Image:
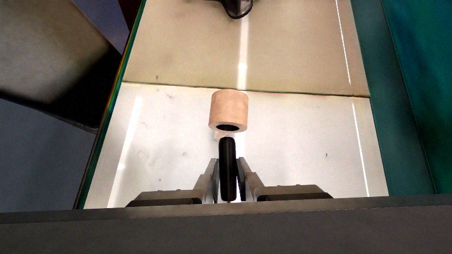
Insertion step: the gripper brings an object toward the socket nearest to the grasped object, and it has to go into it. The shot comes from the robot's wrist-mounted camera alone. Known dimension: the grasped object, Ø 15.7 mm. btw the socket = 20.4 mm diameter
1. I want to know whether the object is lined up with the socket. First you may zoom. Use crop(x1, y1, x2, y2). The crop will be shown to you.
crop(180, 100, 290, 210)
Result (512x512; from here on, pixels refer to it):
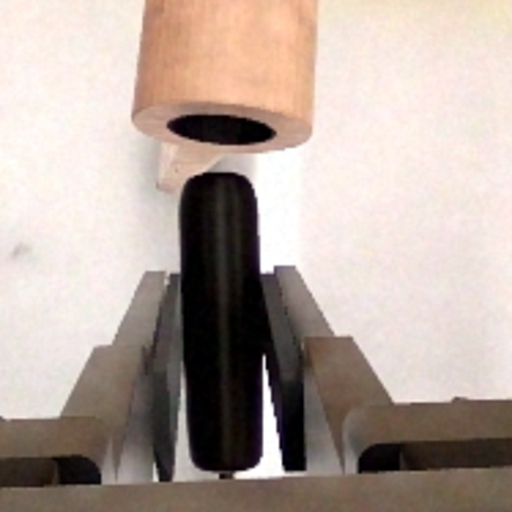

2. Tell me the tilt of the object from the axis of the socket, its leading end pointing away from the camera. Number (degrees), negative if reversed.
-1

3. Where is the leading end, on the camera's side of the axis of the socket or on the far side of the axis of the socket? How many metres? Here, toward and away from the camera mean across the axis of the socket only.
camera's side, 0.0001 m

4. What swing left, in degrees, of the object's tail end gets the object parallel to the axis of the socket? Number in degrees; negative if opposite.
6

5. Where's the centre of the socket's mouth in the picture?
(221, 130)

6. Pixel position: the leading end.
(217, 176)

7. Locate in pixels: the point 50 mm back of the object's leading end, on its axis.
(226, 448)

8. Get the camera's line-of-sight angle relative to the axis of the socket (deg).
74 deg

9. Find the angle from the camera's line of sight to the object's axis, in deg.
78 deg

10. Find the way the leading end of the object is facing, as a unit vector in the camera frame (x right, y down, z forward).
[-0.03, -0.96, 0.27]

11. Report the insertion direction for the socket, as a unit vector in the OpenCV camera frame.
[0.08, -0.96, 0.28]

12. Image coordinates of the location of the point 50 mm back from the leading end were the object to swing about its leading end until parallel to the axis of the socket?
(195, 448)

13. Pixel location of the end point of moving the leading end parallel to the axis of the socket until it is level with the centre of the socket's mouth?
(220, 130)

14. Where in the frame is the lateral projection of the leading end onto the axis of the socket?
(217, 176)

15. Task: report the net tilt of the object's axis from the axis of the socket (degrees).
6 deg
